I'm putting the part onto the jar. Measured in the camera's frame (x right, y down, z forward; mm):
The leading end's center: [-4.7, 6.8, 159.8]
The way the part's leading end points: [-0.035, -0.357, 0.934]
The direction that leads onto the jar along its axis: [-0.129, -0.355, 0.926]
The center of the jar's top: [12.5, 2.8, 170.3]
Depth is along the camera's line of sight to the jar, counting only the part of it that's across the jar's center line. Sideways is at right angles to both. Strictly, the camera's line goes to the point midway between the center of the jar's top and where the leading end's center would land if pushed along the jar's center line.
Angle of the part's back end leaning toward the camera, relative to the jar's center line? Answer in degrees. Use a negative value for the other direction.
2
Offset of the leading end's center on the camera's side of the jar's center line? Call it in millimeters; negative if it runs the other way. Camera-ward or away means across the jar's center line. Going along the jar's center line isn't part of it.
6.5
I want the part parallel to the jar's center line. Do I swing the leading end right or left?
left
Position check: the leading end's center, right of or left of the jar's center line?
left
